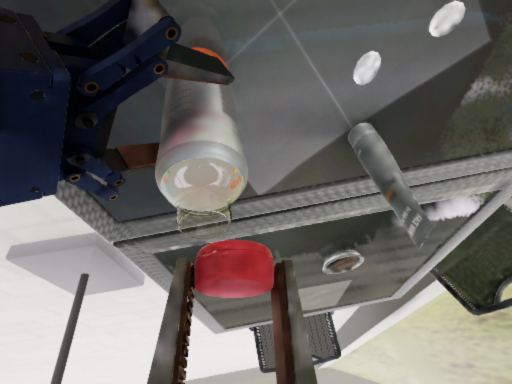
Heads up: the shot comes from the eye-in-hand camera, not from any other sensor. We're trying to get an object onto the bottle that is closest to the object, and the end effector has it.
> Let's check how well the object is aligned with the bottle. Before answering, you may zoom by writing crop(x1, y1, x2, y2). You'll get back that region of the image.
crop(150, 160, 330, 340)
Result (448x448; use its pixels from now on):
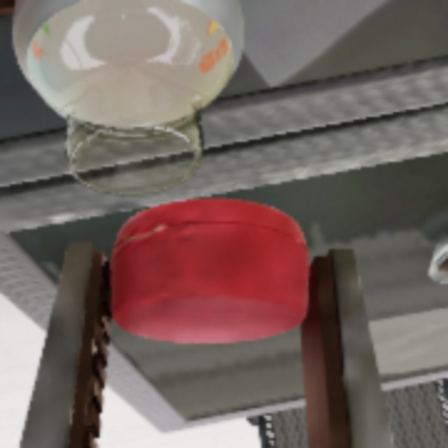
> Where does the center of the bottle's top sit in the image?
[136, 162]
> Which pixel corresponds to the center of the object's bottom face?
[211, 233]
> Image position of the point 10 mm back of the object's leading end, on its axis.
[210, 281]
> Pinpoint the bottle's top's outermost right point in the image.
[202, 156]
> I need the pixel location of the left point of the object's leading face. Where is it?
[119, 232]
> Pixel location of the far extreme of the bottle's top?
[141, 195]
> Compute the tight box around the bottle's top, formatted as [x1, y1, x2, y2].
[68, 124, 200, 196]
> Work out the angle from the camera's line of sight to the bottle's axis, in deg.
57°
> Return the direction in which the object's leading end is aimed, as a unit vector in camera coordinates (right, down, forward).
[-0.03, -0.82, 0.57]
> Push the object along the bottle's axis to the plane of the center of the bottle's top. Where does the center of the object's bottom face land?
[202, 147]
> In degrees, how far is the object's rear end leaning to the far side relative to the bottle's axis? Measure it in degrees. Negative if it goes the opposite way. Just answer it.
5
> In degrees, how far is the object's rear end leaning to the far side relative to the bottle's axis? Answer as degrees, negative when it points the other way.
5
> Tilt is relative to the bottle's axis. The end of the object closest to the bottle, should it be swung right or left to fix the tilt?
It should be swung left.
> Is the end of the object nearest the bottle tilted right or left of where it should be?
right
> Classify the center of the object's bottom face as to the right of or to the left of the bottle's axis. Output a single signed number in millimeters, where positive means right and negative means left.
15.0
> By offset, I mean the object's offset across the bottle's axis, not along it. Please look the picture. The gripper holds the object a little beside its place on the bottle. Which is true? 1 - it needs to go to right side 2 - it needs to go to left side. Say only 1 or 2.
2
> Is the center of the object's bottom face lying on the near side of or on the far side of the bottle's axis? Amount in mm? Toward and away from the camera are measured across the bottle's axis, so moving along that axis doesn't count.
Near side, 3.9 mm
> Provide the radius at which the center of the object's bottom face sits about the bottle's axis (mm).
15.5 mm
